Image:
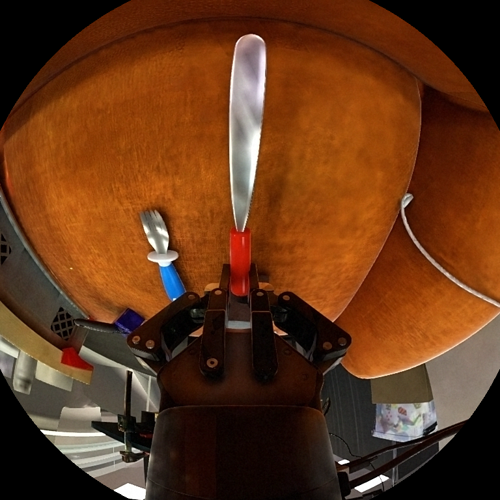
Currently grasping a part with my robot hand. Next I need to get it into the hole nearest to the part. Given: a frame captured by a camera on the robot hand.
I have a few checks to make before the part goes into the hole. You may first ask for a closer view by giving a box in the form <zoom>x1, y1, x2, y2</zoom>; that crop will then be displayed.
<zoom>200, 230, 300, 330</zoom>
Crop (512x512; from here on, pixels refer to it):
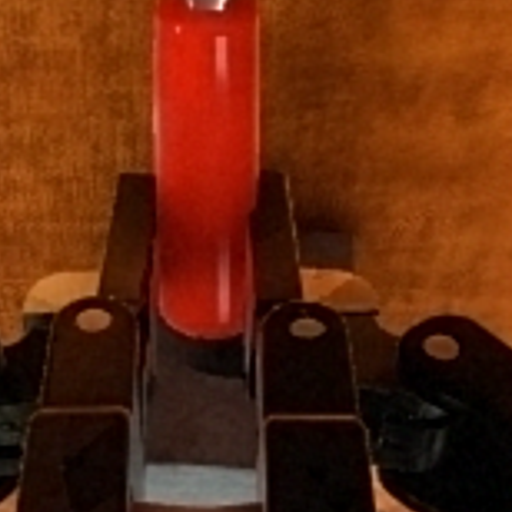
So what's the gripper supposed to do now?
Swing the part's rear end 2.2° towards the camera, pivoting on its leading end. Shift the part 4.5 mm right and 4.4 mm towards the camera. Then guide it straight in.
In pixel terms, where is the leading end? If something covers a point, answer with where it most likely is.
(207, 326)
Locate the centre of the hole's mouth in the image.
(230, 351)
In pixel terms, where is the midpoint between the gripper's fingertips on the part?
(207, 220)
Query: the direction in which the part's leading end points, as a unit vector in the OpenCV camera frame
[-0.04, 0.72, 0.69]
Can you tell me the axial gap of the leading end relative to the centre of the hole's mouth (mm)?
2.3 mm
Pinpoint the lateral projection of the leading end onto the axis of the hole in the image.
(230, 345)
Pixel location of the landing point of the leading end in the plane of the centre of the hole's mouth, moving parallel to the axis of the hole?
(207, 332)
